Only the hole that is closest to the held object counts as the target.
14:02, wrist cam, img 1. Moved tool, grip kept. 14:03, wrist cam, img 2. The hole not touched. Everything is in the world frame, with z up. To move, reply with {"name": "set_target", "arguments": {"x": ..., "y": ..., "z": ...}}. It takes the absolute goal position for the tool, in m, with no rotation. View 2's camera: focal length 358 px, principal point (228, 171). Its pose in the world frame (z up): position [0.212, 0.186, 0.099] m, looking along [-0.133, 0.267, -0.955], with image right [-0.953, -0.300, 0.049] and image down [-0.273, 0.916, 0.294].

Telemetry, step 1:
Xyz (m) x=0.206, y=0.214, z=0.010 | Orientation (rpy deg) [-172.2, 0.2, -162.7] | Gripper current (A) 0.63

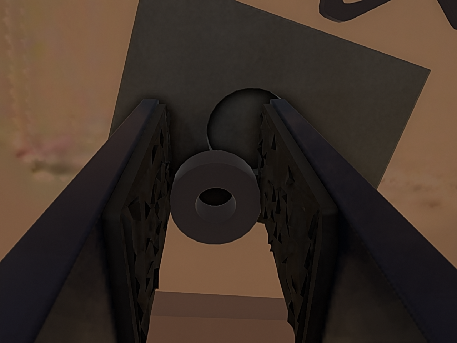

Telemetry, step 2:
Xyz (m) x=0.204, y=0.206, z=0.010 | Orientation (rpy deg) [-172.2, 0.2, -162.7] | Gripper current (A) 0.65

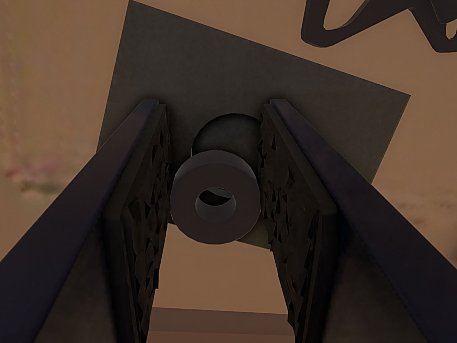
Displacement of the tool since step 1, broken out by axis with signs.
x=-0.002, y=-0.008, z=0.000
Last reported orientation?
[-172.2, 0.2, -162.7]
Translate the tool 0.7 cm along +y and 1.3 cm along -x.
{"name": "set_target", "arguments": {"x": 0.191, "y": 0.213, "z": 0.010}}
